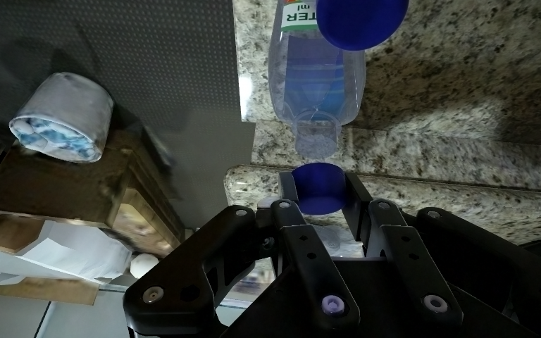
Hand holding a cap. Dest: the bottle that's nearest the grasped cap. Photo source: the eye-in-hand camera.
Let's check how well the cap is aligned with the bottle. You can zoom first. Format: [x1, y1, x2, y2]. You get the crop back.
[260, 90, 390, 220]
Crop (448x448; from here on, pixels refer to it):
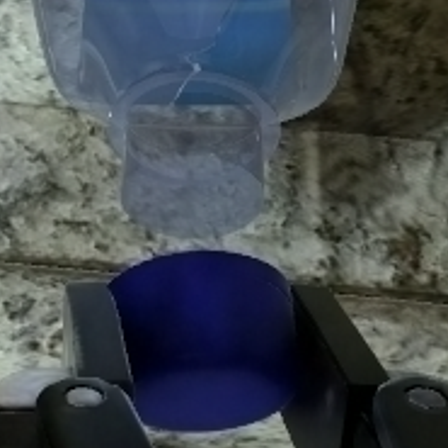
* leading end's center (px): (194, 298)
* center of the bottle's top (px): (191, 199)
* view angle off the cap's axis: 60.5°
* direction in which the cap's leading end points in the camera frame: [0.00, -0.85, 0.52]
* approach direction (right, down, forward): [0.09, -0.86, 0.50]
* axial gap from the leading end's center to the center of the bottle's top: 21.3 mm
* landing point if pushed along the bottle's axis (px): (195, 191)
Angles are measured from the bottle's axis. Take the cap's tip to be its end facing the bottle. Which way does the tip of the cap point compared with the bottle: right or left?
Left
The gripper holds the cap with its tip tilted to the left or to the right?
The tip is tilted to the left.
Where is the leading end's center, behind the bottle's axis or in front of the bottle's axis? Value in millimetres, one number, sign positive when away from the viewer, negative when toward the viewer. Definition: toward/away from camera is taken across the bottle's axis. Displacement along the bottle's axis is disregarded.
-2.5
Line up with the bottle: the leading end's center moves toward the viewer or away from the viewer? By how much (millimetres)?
away, 2.5 mm
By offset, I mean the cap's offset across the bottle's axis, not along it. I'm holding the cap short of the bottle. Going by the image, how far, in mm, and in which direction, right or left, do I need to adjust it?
0.7 mm, left
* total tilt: 5.3°
